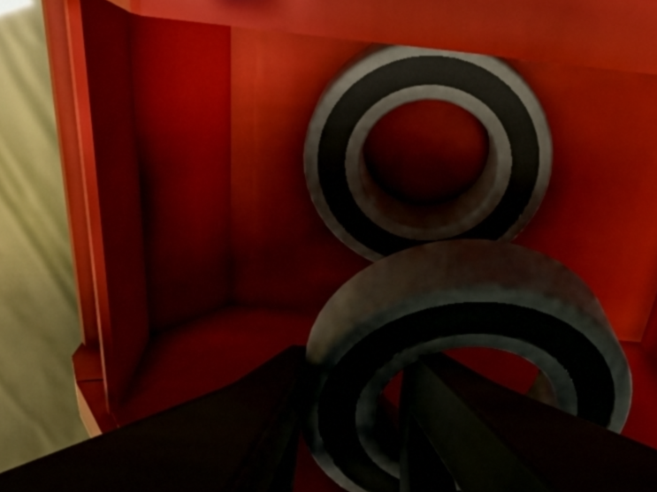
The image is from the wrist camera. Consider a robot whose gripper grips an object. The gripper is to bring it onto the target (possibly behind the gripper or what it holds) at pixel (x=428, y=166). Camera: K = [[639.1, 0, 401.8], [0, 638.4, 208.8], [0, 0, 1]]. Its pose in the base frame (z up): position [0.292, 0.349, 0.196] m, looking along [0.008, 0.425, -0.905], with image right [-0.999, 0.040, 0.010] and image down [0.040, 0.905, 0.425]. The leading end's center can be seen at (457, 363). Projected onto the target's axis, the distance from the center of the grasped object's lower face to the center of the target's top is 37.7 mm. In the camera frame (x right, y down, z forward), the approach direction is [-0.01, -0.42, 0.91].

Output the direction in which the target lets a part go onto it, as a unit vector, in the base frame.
[0.00, 0.00, -1.00]
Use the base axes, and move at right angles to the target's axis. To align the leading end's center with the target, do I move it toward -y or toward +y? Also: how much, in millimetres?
24 mm -y
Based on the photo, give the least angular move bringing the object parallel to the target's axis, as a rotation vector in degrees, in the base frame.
[5, 1, 0]
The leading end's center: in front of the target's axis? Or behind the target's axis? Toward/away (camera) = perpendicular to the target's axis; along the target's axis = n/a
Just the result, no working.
behind
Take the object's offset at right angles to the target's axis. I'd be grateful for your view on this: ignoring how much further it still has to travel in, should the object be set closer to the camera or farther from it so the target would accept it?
closer
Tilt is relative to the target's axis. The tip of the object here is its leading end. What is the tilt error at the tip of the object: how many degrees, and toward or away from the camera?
5° toward the camera
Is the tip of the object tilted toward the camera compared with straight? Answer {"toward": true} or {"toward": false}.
{"toward": true}
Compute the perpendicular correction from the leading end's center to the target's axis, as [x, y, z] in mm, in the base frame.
[3.0, -23.7, 0.0]
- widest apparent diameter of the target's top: 253 px
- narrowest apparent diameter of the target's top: 231 px
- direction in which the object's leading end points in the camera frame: [-0.04, -0.50, 0.86]
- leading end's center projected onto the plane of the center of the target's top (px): (443, 260)
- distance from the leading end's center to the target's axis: 24 mm
